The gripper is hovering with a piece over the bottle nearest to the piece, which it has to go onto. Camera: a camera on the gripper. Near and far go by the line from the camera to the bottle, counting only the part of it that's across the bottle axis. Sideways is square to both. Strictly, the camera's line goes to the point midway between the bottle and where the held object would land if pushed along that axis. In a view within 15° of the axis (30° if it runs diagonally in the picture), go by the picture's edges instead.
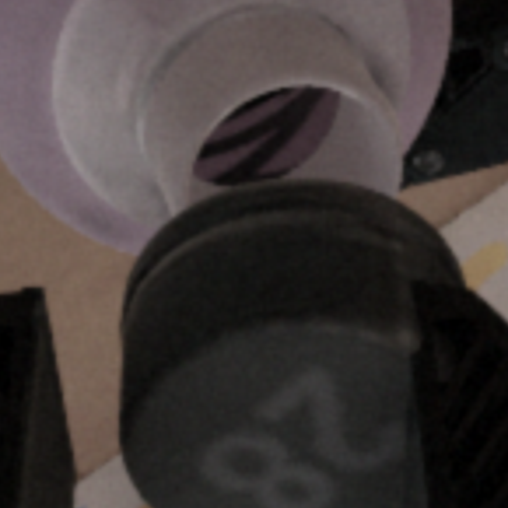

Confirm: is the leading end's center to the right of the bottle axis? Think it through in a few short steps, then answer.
Leading end at (293, 311), bottle at (292, 181)
Gap along the axis ≈ 22.1 mm
Pushed straight on, it lands at (237, 195)
Its miss has a component of 54.2 px to the left
Scale that way ≈ 9.78 px/mm
Offset = 54.2 / 9.78 = 5.5 mm
Final answer: No
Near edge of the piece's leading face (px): (223, 186)
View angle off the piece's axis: 42 deg
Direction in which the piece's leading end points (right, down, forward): [0.02, -0.65, 0.76]
